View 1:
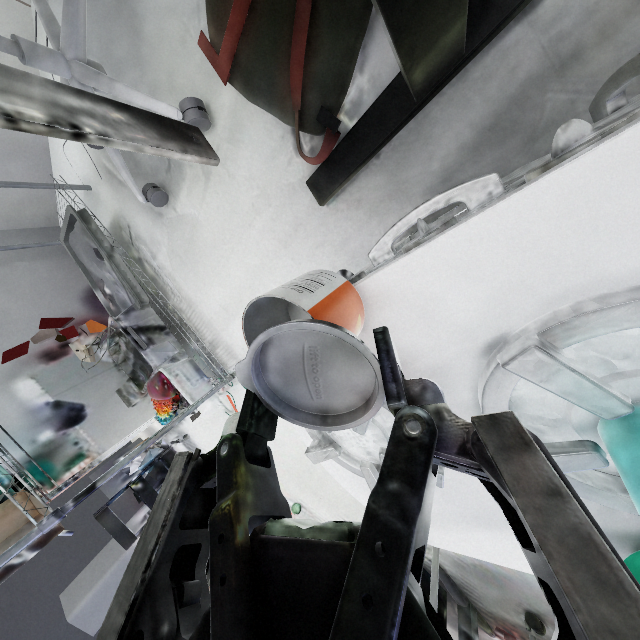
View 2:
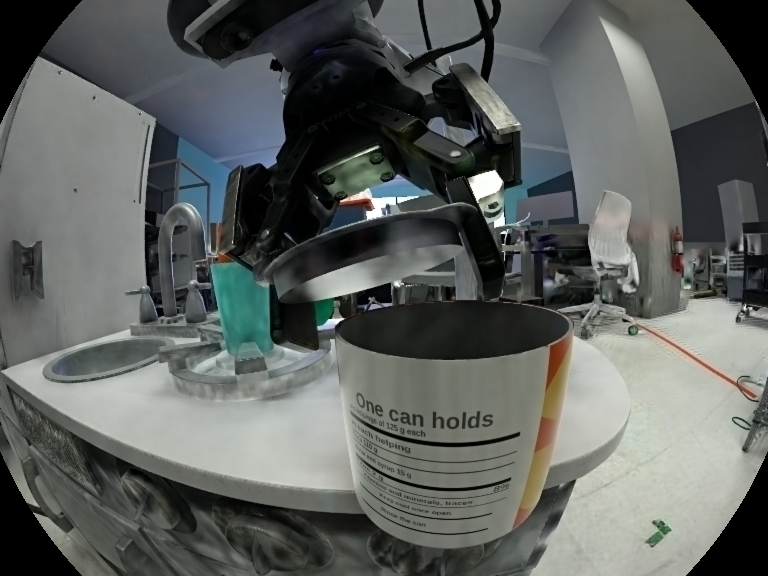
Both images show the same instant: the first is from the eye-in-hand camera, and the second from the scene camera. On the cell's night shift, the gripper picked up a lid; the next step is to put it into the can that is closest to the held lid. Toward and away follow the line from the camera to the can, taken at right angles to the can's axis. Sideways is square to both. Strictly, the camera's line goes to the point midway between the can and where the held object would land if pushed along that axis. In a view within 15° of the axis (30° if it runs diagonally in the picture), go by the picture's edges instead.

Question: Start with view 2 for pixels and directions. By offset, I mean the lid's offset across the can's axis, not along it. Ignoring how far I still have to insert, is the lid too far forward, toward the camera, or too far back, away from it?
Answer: It's too far back.
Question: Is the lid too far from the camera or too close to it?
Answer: Too far from the camera, by 15.0 mm.
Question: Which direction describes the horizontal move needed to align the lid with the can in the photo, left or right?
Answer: Right
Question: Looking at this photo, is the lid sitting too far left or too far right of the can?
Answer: It's sitting too far left.
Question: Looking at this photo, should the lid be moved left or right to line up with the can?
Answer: It should be moved right.
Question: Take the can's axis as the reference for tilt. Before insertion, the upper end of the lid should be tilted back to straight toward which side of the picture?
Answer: Right
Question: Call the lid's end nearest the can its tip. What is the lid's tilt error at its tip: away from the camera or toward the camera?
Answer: The tip is off by 9° toward the camera.
